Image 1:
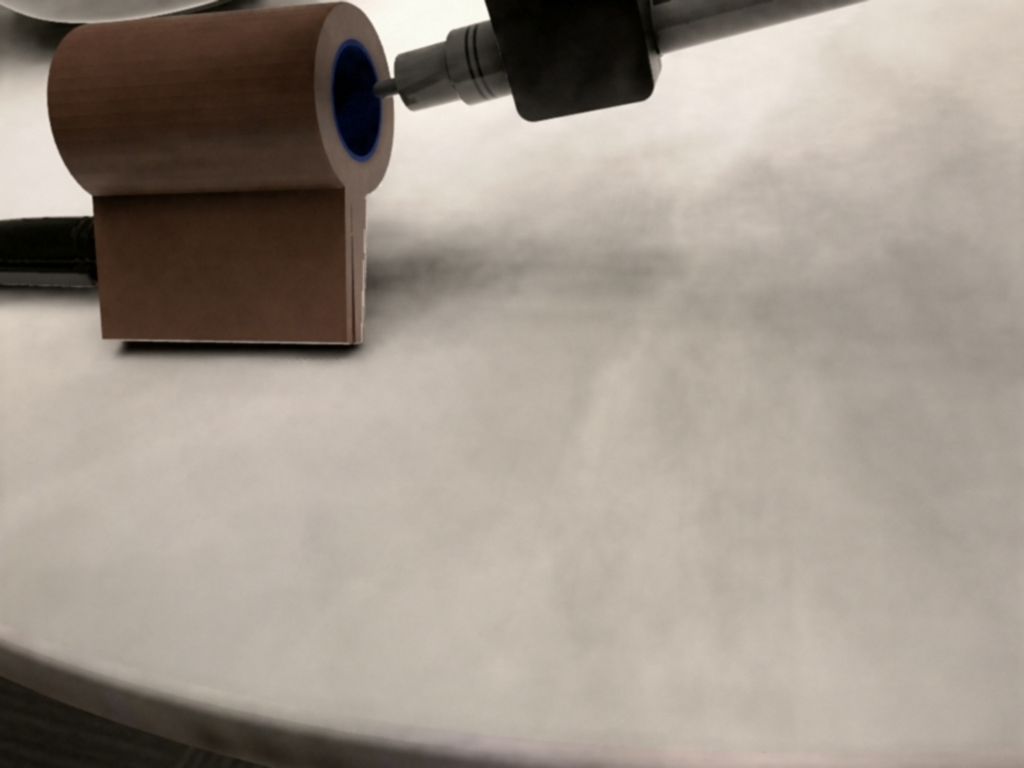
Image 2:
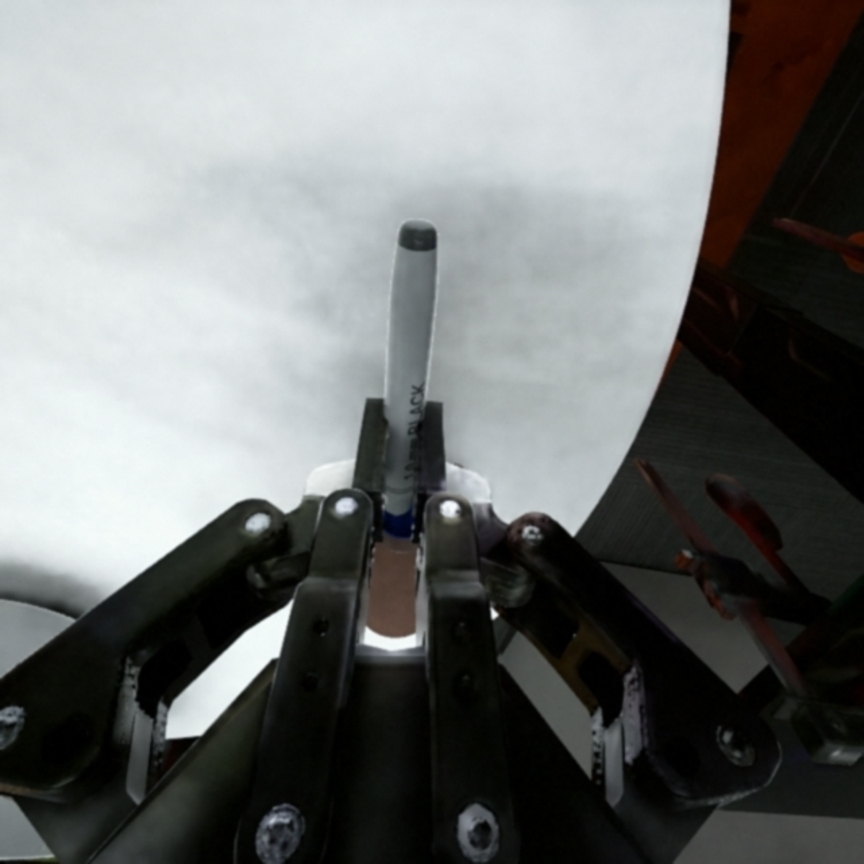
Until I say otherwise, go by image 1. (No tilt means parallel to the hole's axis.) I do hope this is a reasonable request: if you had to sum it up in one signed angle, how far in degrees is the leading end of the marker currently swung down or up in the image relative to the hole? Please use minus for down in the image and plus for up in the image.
-10°
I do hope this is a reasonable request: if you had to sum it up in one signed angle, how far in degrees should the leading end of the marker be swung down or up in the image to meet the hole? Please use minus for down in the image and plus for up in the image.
+10°
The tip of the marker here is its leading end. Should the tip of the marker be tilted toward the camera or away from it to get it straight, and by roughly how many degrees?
Toward the camera, 3°
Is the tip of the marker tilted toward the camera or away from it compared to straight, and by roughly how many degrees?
Away from the camera, 3°
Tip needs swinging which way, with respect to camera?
Toward the camera.
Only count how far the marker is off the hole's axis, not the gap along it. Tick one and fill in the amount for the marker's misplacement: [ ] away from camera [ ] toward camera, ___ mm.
Away from camera, 2.7 mm
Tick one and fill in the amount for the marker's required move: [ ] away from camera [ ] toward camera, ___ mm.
Toward camera, 2.7 mm
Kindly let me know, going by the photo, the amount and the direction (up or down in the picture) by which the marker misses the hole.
Up, 1.3 mm
